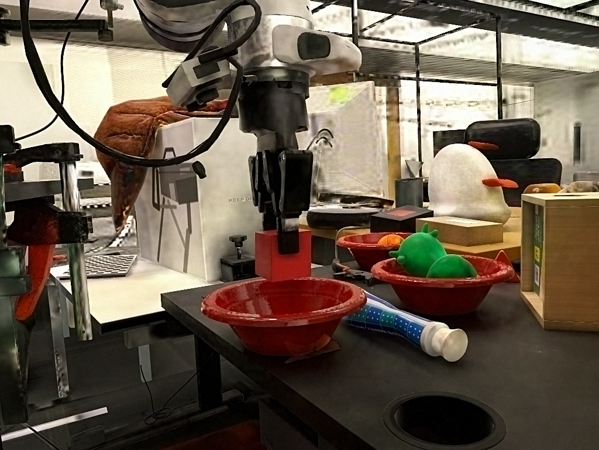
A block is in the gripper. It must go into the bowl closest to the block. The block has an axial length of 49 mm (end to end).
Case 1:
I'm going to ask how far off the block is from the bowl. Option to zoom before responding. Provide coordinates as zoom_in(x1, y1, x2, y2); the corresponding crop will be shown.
zoom_in(170, 180, 420, 430)
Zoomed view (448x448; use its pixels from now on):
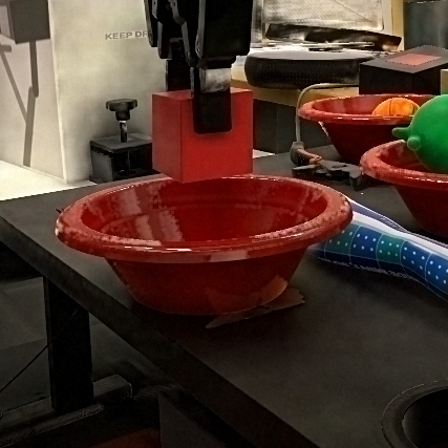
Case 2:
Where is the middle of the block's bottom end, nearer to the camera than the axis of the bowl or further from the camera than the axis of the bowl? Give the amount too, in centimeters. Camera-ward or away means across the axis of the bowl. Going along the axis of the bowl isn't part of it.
Hard to tell from this view: somewhere between 0.5 cm nearer and 0.7 cm further. I'd look again from closer, or from another side.
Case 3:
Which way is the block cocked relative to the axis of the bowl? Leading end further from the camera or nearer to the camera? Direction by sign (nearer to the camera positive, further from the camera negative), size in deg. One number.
-0.2
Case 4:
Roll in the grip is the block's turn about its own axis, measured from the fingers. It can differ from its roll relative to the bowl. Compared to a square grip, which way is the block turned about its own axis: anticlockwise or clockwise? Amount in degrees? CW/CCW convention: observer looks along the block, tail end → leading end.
5.8° anticlockwise
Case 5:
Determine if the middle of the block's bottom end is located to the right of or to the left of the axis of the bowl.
left
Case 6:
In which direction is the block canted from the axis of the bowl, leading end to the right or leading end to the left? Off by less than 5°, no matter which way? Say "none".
none
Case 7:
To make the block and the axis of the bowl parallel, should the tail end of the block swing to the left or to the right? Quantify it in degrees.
0.6° left
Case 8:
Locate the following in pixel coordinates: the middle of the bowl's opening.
[205, 204]
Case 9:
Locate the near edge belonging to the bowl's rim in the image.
[207, 240]
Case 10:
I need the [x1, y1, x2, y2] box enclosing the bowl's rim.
[80, 176, 327, 241]
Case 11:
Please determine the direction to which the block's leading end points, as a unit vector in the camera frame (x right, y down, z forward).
[0.04, 0.99, 0.11]
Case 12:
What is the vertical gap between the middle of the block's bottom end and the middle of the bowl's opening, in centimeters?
2.1
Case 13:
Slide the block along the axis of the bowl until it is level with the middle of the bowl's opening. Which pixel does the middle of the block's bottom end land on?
[203, 204]
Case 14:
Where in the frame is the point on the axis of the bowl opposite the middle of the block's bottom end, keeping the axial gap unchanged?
[203, 171]
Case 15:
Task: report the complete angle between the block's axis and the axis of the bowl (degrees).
0.6
